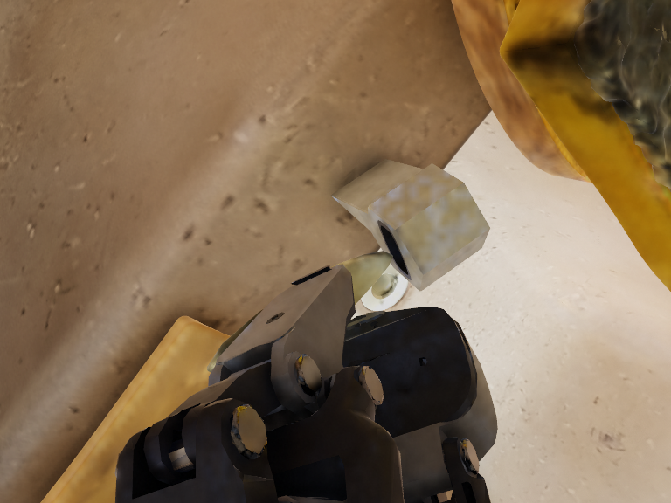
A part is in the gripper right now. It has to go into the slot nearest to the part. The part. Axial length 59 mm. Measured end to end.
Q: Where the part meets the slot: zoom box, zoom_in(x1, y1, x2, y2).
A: zoom_in(310, 200, 410, 300)
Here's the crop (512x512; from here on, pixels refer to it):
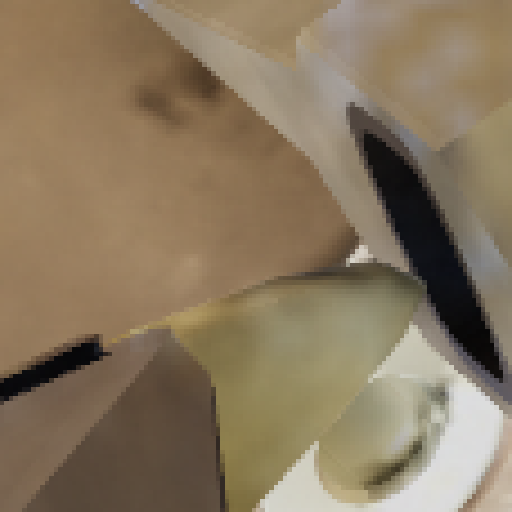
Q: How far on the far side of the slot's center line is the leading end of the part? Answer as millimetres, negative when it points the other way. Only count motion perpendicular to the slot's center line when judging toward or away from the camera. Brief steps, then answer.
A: Leading end at (418, 273), slot at (431, 255)
Gap along the axis ≈ 1.8 mm
Pushed straight in, it lands at (444, 256)
Its miss has a component of 10.3 px to the near side
Scale that way ≈ 4.36 px/mm
Offset = 10.3 / 4.36 = 2.4 mm
=> -2.4
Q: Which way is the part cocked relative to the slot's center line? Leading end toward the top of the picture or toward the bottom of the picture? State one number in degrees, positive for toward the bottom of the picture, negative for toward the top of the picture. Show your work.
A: Leading end at (418, 273)
10 mm back along its center line: (269, 374)
If it were straight, that would be at (270, 375)
The difference has a component of 1.8 px toward the top of the picture
At about 18.36 px/mm, that's 1.8 / 18.36 = 0.1 mm
Its back end leans asin(0.1 / 10) = 1° that way, so its leading end points toward the bottom of the picture
=> 1
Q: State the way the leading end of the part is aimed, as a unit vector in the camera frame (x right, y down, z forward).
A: [0.82, -0.55, 0.15]
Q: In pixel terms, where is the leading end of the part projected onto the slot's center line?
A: (405, 273)
